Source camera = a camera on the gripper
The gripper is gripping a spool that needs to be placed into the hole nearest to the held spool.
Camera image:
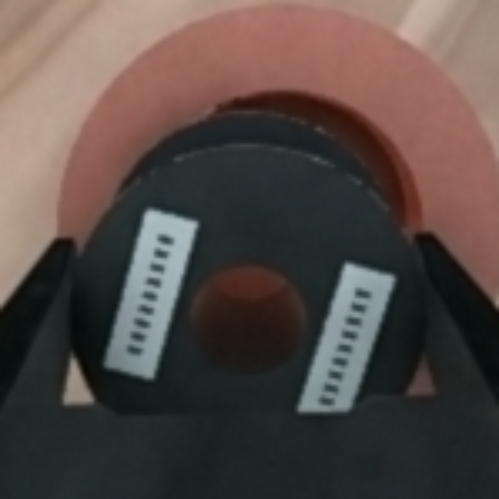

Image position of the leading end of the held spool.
(249, 255)
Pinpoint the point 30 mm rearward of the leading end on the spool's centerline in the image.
(248, 307)
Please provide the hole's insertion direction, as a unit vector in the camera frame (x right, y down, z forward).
[0.00, 0.00, 1.00]
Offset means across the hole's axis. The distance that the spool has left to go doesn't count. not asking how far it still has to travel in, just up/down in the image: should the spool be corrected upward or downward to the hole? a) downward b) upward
b
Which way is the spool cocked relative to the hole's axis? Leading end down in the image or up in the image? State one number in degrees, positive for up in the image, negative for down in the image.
11
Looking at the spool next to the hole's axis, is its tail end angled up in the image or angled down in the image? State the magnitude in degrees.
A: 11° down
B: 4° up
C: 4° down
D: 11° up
A
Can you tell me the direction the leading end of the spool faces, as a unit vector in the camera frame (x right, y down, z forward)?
[0.01, -0.19, 0.98]
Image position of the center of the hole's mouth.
(282, 230)
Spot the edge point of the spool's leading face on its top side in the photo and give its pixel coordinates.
(249, 111)
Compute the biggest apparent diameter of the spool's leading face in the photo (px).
292 px
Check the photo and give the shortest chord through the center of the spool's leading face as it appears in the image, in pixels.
275 px
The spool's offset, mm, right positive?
-8.6 mm
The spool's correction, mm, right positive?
8.6 mm
